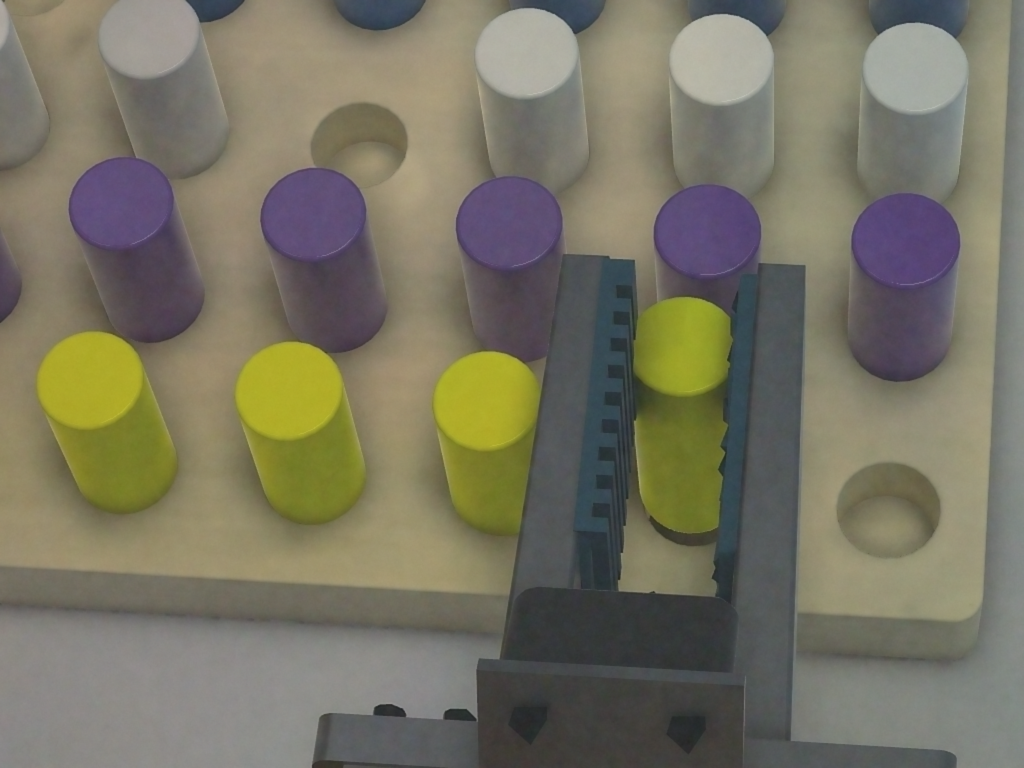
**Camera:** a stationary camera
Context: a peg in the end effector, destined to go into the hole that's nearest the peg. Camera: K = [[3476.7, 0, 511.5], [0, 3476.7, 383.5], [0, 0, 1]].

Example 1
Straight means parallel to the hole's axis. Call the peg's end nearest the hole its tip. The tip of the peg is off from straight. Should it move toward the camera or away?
away
